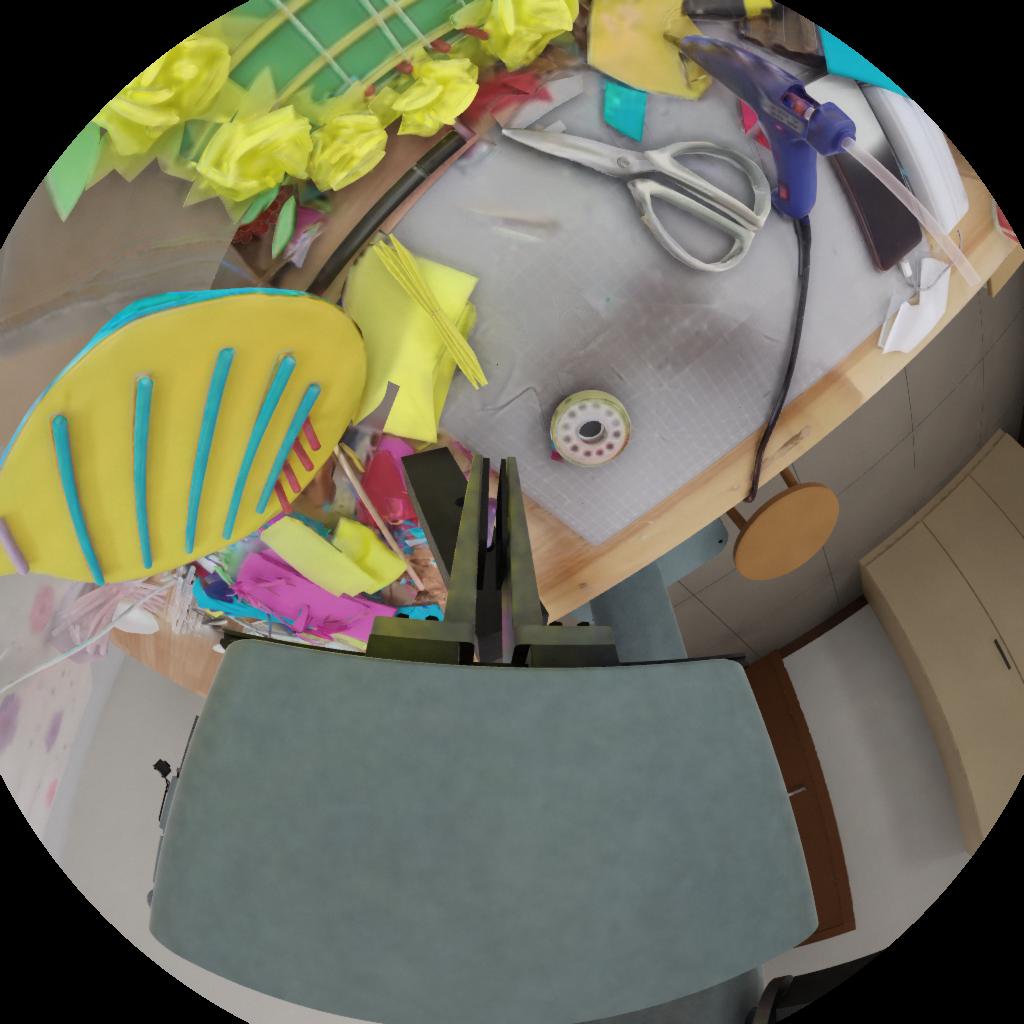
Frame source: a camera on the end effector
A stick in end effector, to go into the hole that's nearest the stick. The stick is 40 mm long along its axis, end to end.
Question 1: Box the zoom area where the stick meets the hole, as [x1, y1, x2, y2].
[440, 470, 540, 570]
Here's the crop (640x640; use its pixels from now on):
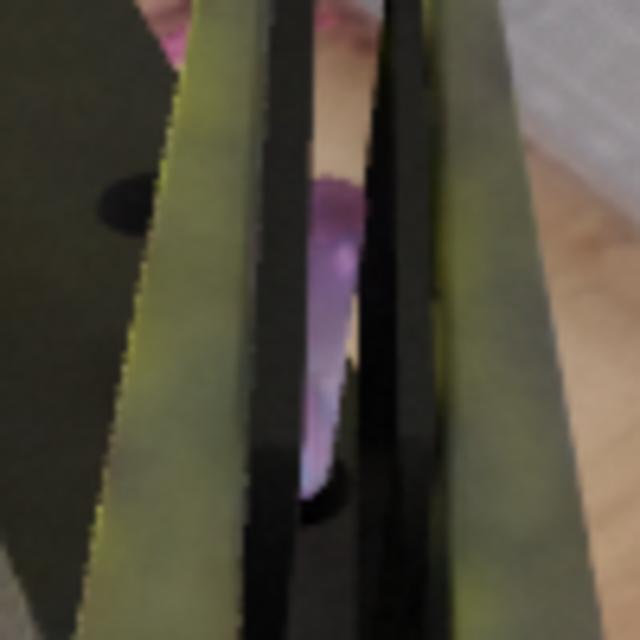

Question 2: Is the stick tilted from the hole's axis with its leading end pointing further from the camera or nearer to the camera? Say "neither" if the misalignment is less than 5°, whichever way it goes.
Further

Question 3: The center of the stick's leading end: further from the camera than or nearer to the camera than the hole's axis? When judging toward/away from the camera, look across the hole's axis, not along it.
Nearer

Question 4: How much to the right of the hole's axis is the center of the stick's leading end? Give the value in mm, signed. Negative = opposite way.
0

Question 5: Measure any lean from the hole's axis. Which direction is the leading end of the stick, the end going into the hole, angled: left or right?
left
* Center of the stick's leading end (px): (294, 472)
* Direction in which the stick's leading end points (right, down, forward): [-0.11, 0.54, 0.84]
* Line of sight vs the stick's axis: 28°
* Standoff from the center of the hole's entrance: 3 mm
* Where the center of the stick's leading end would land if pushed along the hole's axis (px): (294, 500)
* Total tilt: 17°
